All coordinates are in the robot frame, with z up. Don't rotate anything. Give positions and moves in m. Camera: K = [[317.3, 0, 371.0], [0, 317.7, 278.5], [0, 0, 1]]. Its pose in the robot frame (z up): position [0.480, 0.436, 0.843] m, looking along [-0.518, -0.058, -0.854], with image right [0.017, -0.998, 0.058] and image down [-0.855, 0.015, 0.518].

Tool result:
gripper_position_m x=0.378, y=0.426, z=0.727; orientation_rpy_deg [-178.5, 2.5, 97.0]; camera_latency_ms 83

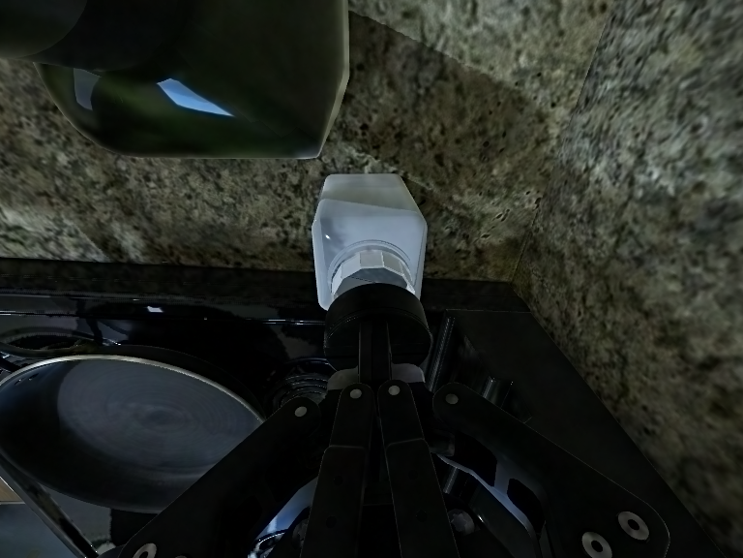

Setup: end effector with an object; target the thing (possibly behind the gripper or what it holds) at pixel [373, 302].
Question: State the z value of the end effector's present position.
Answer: 0.727
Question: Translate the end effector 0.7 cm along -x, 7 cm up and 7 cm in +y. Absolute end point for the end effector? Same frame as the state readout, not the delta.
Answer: x=0.371, y=0.496, z=0.797
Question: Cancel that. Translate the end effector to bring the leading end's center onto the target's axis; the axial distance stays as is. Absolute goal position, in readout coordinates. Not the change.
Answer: x=0.383, y=0.426, z=0.727
